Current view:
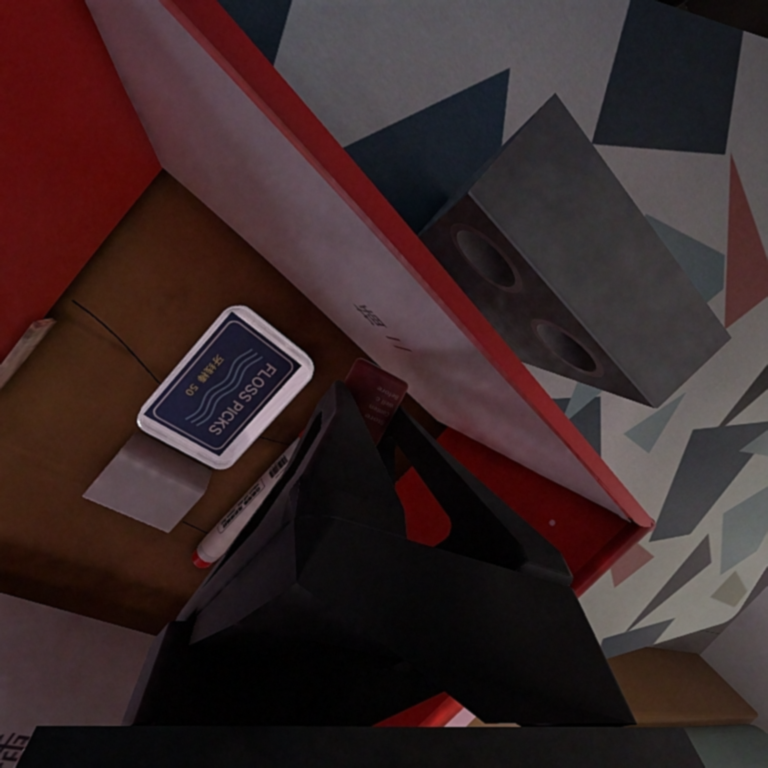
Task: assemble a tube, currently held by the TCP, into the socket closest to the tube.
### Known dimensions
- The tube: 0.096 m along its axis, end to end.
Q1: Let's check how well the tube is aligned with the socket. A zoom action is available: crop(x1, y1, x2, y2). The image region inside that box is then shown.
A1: crop(300, 170, 580, 450)
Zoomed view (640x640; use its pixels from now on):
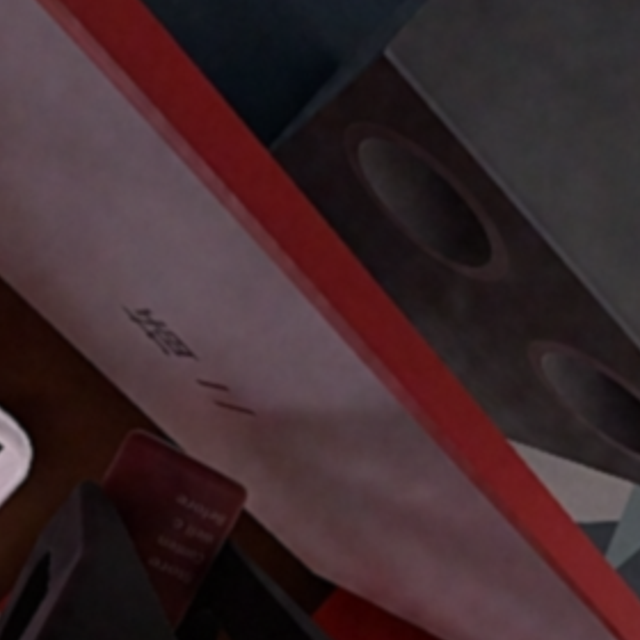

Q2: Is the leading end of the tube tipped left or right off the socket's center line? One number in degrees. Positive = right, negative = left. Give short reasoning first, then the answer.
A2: Leading end at (192, 457)
10 mm back along its center line: (164, 510)
If it were straight, that would be at (152, 501)
The difference has a component of 14.5 px right
At about 6.0 px/mm, that's 14.5 / 6.0 = 2.4 mm
Its rear end leans asin(2.4 / 10) = 14° that way, so its leading end points left
Answer: -14

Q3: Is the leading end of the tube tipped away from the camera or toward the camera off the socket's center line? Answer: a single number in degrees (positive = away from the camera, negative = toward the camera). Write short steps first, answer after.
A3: If it were straight, the tube would be seen about 94° from end-on
It's seen about 91° from end-on
Its rear end leans 94 - 91 = 3° toward the camera, so its leading end points away from the camera
Answer: 3
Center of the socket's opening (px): (423, 205)
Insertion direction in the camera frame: [0.67, -0.73, -0.11]
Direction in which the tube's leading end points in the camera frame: [0.48, -0.88, -0.05]
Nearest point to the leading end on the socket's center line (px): (192, 457)
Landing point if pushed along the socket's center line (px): (422, 206)
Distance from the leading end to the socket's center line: 0.4 mm
